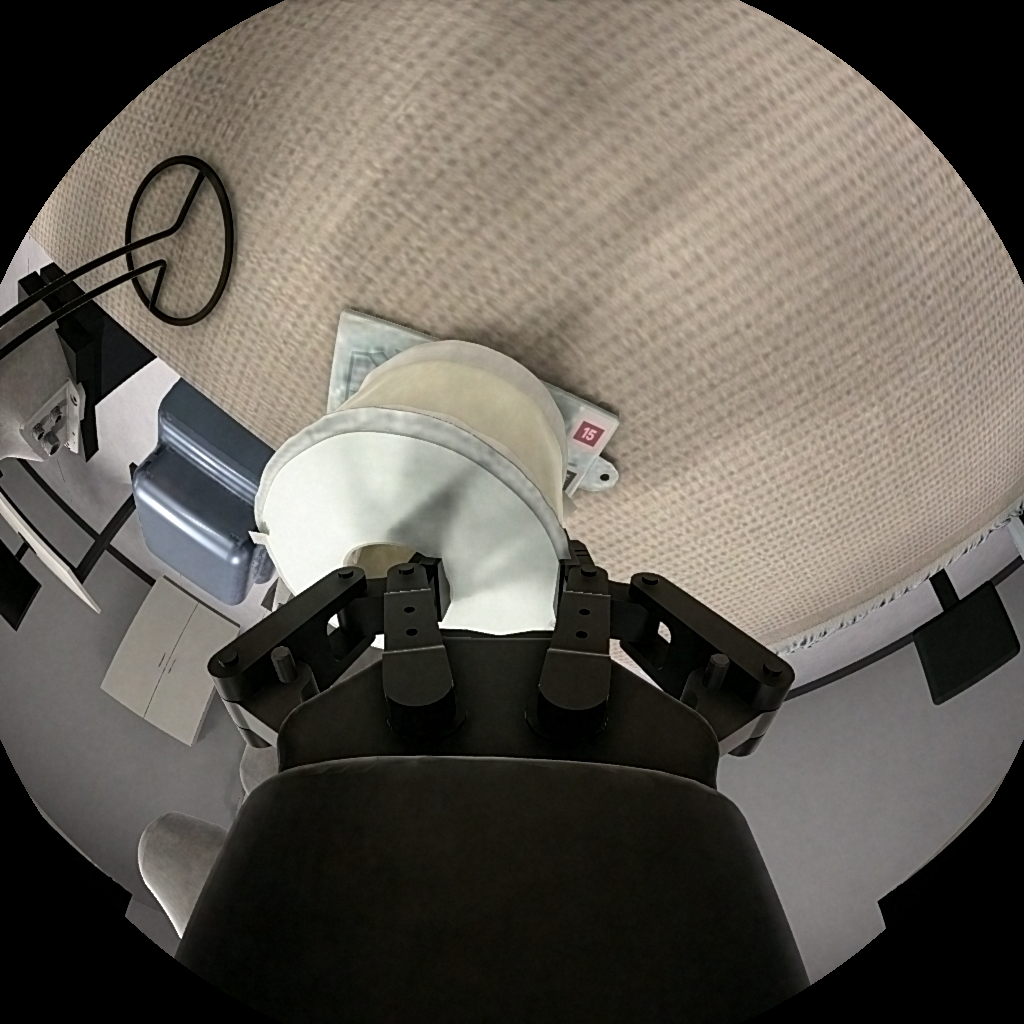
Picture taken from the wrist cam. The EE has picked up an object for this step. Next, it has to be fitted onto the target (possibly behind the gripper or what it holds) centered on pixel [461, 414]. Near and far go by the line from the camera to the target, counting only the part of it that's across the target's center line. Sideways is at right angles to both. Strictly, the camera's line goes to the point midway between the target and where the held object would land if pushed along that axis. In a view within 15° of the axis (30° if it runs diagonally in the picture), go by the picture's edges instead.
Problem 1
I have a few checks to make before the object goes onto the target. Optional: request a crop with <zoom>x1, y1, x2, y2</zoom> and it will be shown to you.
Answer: <zoom>190, 200, 750, 760</zoom>
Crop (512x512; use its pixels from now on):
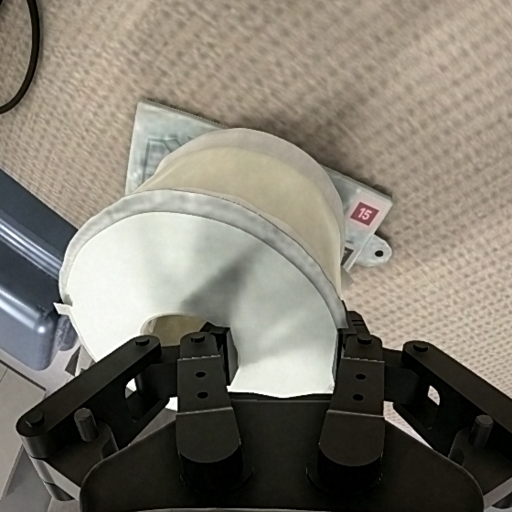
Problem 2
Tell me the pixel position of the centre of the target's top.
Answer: (248, 195)
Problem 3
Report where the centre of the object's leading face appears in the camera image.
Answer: (235, 229)
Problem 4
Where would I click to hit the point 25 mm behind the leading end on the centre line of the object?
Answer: (225, 250)
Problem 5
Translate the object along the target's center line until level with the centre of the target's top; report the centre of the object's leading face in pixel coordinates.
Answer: (244, 210)
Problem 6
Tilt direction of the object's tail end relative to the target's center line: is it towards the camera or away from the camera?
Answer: Towards
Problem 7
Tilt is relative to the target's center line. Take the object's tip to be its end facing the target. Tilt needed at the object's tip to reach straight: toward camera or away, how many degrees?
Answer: Toward, 7°
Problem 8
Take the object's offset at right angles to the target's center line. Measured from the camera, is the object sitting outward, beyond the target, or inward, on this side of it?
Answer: Outward
